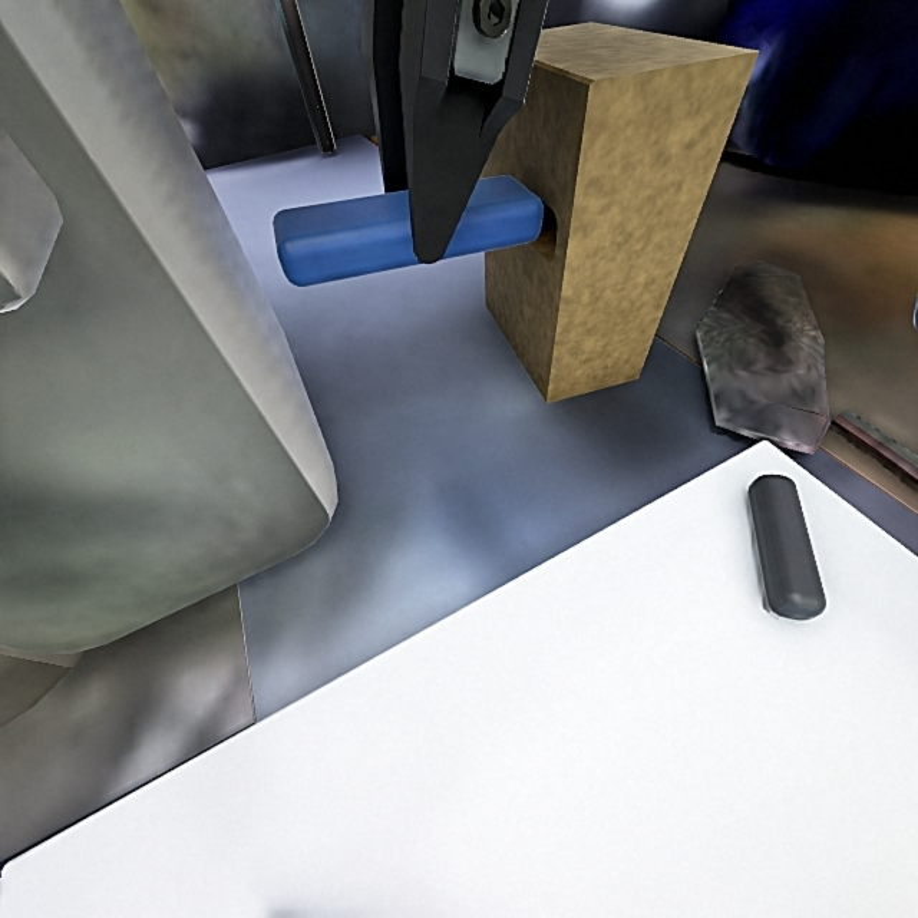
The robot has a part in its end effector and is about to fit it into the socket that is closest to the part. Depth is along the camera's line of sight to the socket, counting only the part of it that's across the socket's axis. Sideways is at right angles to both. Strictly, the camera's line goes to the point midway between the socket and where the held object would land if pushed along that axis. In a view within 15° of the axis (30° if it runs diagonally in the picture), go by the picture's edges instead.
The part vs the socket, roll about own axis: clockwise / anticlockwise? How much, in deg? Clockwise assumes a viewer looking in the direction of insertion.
clockwise, 1°
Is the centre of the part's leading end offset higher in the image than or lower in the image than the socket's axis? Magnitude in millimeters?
higher, 5 mm
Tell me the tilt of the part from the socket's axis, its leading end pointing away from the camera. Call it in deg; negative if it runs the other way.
5
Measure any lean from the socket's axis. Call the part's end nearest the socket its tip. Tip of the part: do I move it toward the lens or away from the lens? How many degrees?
Toward the lens, 5°
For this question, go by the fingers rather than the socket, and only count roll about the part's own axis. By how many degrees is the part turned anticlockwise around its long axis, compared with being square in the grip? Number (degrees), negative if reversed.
-1
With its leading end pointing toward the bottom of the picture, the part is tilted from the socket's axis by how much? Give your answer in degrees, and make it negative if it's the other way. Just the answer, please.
2
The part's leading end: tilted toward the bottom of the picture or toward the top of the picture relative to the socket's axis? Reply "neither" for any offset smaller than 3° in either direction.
neither
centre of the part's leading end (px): [528, 206]
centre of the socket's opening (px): [537, 224]
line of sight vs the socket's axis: 67°
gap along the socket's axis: 2 mm
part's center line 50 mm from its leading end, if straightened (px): [352, 243]
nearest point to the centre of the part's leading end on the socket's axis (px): [532, 225]
